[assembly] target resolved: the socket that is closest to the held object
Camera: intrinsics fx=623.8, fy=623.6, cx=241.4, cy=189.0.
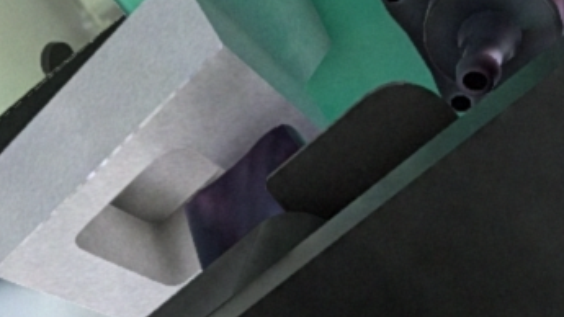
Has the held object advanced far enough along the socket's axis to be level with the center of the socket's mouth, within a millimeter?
No
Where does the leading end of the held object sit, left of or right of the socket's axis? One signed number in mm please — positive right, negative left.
27.6
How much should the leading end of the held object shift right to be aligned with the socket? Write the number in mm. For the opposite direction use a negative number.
-27.6
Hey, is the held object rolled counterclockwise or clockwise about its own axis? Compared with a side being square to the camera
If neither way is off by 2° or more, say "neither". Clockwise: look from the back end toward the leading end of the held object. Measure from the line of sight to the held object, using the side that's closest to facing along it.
Counterclockwise
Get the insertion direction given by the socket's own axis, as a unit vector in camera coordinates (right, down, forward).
[-0.32, -0.65, 0.68]
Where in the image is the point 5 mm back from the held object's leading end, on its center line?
(275, 204)
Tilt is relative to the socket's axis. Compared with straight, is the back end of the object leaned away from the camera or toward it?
Away from the camera
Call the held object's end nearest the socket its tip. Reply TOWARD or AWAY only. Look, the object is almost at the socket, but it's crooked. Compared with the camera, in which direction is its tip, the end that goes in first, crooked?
TOWARD
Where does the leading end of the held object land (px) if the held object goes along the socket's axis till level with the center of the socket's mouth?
(261, 177)
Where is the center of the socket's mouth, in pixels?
(176, 223)
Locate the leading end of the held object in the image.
(268, 191)
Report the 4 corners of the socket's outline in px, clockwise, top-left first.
(66, 243), (176, 138), (275, 204), (176, 290)
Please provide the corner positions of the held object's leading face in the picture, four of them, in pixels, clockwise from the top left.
(175, 208), (282, 116), (352, 176), (257, 252)
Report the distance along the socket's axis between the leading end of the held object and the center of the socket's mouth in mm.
6.2 mm
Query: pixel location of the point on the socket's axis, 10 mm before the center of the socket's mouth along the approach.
(185, 247)
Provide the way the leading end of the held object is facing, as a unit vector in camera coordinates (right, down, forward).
[-0.33, -0.68, 0.65]
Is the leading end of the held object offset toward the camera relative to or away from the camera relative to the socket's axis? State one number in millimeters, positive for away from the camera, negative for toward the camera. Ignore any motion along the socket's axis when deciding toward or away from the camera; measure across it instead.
-2.9
